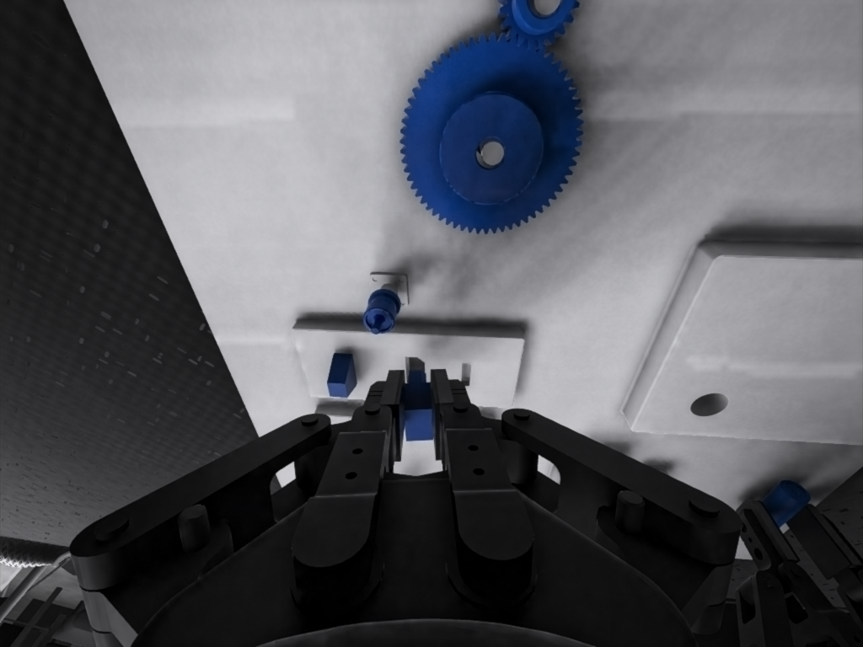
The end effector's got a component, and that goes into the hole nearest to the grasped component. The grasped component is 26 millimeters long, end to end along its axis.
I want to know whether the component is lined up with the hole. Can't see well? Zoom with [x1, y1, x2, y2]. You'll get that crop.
[360, 290, 520, 450]
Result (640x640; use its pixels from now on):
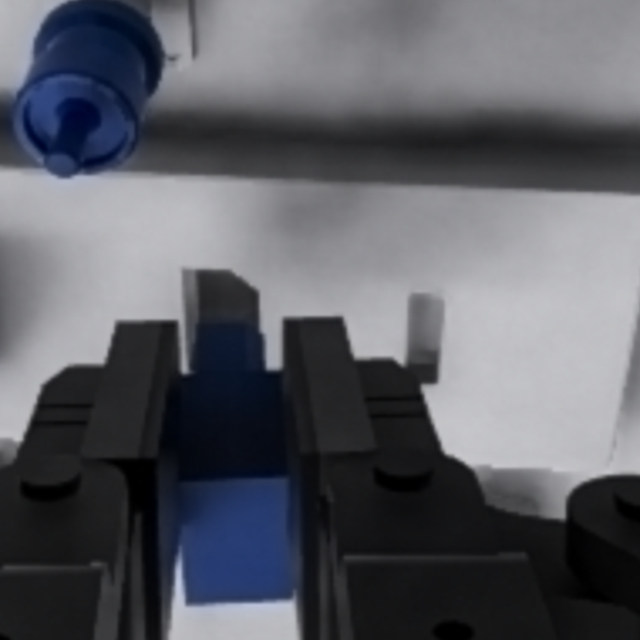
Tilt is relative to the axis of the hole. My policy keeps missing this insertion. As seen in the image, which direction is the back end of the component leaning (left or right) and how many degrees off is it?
Right, 6.8 degrees
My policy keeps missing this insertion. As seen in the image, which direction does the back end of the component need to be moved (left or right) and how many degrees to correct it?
Left, 6.8 degrees
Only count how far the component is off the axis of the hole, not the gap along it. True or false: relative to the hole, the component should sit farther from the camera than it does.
True
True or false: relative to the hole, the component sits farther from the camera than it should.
False
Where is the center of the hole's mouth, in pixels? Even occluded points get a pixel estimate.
(220, 324)
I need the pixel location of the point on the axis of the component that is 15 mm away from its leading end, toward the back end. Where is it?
(234, 466)
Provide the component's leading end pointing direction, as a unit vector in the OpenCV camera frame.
[-0.04, -0.59, 0.81]
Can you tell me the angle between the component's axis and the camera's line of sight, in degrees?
45.4
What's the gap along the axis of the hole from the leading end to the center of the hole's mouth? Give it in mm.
14 mm
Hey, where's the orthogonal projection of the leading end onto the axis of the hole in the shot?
(207, 401)
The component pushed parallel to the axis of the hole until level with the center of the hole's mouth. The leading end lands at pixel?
(244, 295)
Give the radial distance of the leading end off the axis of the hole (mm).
6
